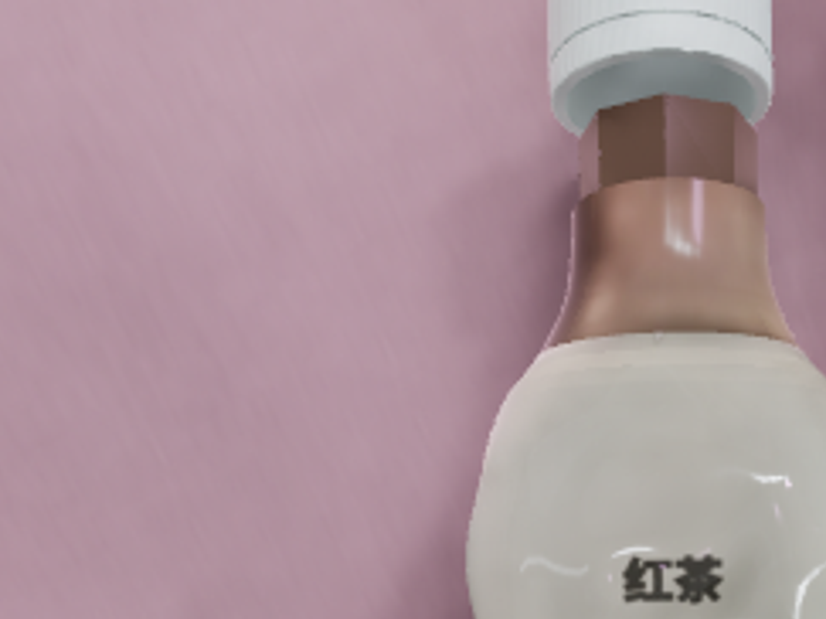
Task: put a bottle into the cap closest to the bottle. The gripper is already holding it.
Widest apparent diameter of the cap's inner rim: 193 px
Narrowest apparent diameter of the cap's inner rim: 89 px
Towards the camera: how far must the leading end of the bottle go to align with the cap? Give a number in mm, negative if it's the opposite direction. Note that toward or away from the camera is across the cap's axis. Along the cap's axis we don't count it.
2
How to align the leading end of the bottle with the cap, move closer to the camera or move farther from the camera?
Closer
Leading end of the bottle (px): (667, 137)
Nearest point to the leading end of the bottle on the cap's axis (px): (661, 130)
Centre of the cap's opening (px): (660, 107)
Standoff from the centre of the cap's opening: 3 mm
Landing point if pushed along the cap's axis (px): (667, 113)
